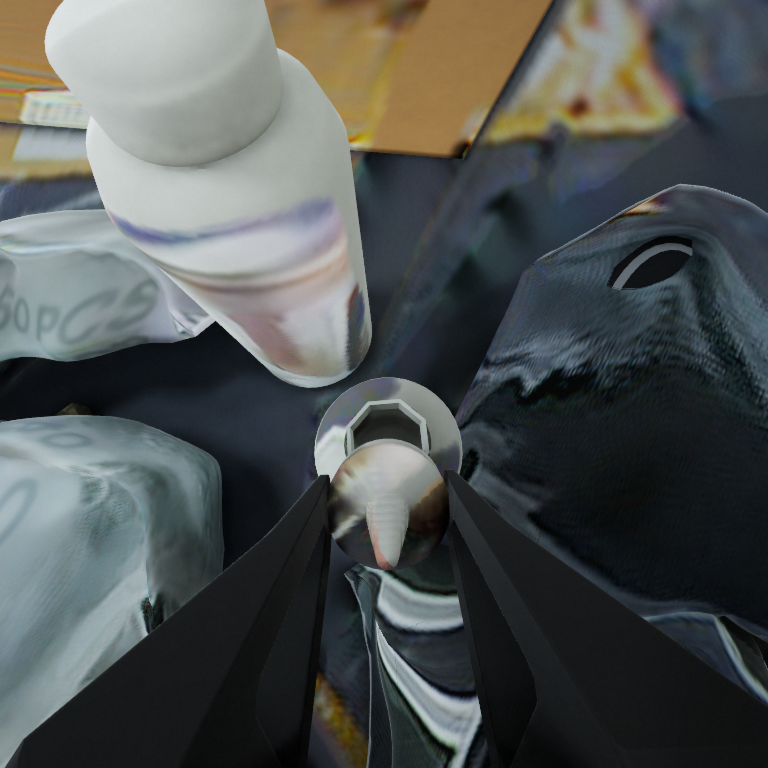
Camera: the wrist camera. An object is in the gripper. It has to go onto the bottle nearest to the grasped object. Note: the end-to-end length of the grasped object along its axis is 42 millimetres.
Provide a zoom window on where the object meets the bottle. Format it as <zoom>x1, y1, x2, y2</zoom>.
<zoom>240, 390, 560, 710</zoom>
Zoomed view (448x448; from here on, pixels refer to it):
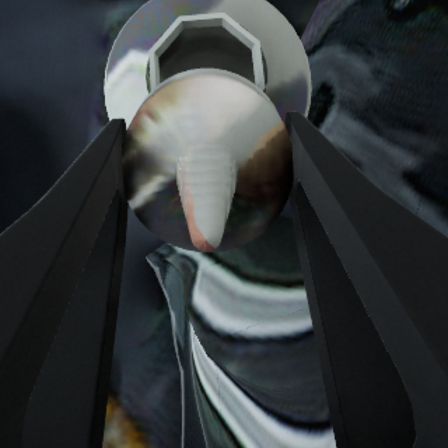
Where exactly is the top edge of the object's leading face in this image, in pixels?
[206, 67]
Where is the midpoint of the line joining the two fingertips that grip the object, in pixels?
[206, 135]
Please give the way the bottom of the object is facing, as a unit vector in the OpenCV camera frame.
[0.01, -0.02, 1.00]
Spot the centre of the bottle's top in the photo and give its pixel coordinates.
[206, 69]
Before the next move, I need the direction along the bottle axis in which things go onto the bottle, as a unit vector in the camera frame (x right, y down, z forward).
[0.02, 0.28, 0.96]
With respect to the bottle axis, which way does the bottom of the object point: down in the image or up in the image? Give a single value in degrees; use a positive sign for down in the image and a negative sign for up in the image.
-17.5
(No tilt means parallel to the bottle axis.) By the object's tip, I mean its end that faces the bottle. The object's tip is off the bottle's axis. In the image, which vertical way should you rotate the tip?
Down
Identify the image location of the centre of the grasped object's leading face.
[207, 145]
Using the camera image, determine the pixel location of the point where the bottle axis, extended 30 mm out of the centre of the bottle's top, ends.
[205, 50]
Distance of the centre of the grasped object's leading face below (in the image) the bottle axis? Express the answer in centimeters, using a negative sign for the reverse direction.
1.86
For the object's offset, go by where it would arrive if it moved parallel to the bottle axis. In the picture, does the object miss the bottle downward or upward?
It misses downward in the picture.
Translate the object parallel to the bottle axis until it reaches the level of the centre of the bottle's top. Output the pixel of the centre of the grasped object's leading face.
[207, 144]
